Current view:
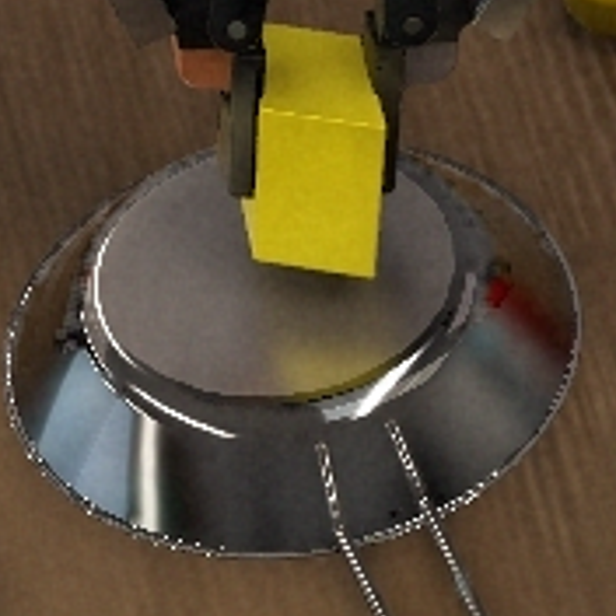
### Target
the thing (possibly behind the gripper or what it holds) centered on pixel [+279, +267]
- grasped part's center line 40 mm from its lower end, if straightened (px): [284, 94]

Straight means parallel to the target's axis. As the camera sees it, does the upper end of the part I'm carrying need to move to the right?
No

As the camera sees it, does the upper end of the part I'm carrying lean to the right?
Yes
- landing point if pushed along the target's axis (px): [307, 255]

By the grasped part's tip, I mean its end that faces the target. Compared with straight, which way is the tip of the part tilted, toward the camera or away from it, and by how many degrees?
Toward the camera, 10°

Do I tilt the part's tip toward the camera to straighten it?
No.
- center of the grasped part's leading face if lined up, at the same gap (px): [274, 235]
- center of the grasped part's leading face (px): [303, 223]
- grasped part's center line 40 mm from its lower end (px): [312, 72]
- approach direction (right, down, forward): [0.13, 0.65, 0.75]
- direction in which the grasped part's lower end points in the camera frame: [-0.03, 0.79, 0.62]
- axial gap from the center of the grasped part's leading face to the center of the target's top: 10 mm
